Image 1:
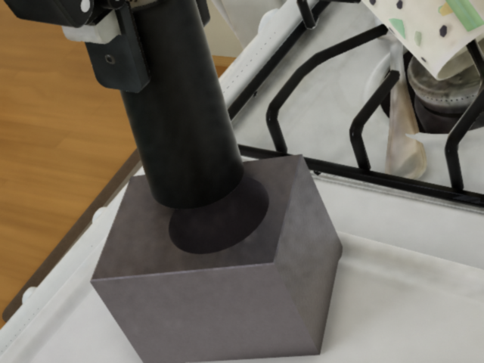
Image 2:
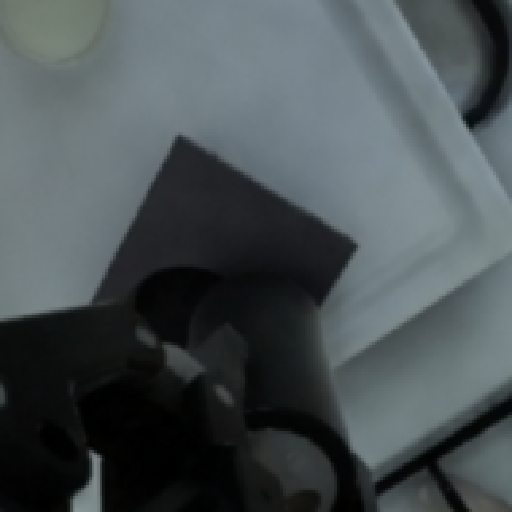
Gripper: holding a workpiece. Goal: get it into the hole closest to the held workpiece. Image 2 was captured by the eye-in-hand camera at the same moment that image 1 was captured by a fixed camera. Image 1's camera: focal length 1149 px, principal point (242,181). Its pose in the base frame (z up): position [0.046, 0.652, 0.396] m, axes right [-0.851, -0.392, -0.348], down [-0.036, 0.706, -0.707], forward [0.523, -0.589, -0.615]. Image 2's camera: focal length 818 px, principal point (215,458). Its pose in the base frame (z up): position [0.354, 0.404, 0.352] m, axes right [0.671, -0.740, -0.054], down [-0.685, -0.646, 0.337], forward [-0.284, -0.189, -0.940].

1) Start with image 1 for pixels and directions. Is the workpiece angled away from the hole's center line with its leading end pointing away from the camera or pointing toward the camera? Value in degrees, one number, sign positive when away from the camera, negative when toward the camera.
-1
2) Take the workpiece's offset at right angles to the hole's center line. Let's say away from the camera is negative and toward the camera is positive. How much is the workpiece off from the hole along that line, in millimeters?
-22.2 mm
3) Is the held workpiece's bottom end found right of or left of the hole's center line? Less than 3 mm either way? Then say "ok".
ok
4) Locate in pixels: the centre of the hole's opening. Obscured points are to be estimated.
(218,213)
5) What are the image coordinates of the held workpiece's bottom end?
(197,179)
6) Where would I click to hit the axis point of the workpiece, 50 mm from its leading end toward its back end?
(167,81)
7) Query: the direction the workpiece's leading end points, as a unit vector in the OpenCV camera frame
[0.21, 0.78, 0.59]
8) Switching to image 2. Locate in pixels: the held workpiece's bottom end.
(256,336)
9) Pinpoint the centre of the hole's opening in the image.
(185,338)
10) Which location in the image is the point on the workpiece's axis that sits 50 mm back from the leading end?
(258,405)
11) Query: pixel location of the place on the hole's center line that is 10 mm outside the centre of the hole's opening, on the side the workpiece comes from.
(182,345)
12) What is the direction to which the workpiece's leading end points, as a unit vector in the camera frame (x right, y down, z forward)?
[0.03, -0.48, 0.88]
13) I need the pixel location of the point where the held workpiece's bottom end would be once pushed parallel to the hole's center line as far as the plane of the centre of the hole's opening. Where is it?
(256,333)
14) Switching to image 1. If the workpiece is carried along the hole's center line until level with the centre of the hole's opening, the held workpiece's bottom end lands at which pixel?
(201,186)
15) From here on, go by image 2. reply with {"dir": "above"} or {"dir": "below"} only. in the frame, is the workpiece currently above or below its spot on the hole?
{"dir": "above"}
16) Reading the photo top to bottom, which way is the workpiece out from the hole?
Toward the top
